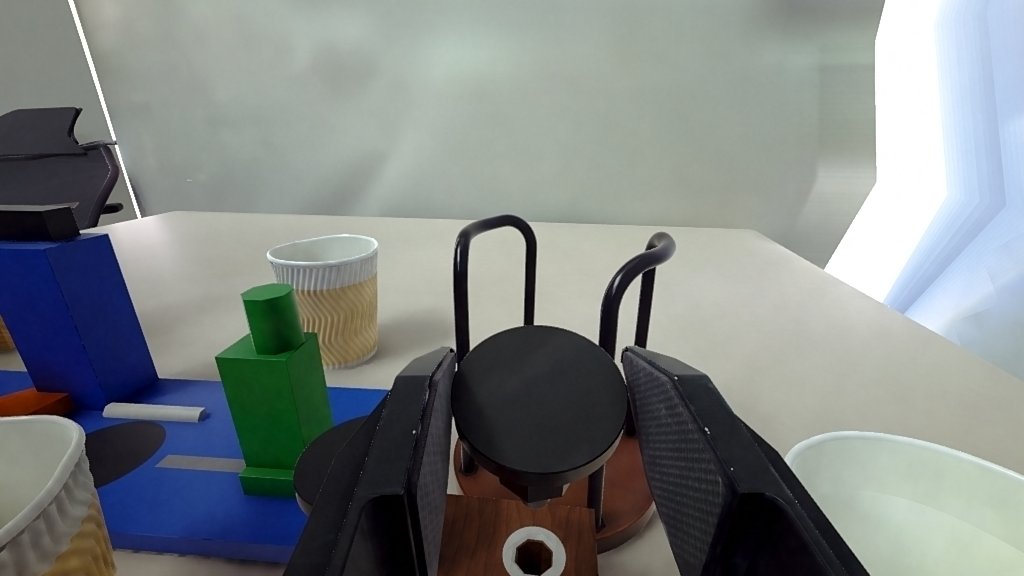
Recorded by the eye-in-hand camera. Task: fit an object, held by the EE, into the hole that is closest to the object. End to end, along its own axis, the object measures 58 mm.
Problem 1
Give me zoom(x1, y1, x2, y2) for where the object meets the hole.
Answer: zoom(360, 276, 660, 576)
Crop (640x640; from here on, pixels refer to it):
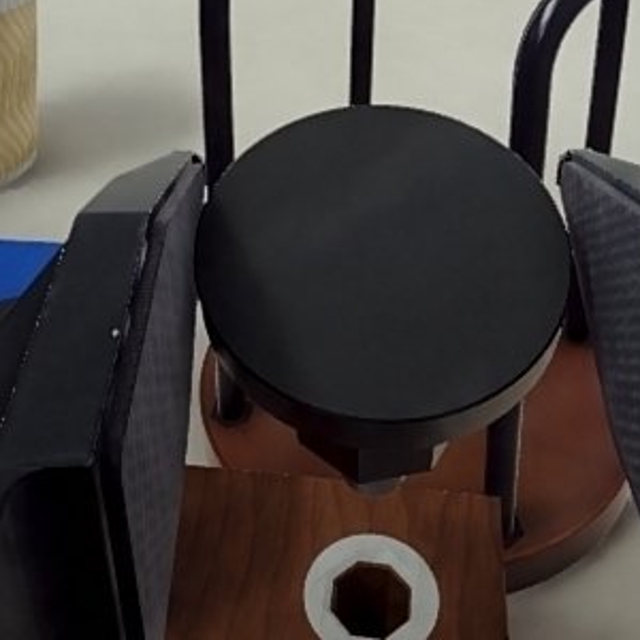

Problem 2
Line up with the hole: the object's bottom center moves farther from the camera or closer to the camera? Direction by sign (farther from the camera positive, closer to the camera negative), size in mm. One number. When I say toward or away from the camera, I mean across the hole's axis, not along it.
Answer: -6.1

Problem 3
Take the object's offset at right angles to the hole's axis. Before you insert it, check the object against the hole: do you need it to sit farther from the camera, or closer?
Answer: Closer

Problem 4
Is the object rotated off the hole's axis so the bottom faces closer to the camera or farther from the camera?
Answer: Farther

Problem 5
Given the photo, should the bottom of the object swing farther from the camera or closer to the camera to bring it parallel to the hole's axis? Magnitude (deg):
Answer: Closer, 19.8°
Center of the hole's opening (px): (371, 594)
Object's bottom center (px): (372, 472)
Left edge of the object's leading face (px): (345, 470)
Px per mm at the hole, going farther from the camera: 6.3
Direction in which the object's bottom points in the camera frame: [0.02, 0.76, 0.65]
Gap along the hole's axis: 17.4 mm
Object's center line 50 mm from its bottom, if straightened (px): (380, 179)
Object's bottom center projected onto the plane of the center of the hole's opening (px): (370, 556)
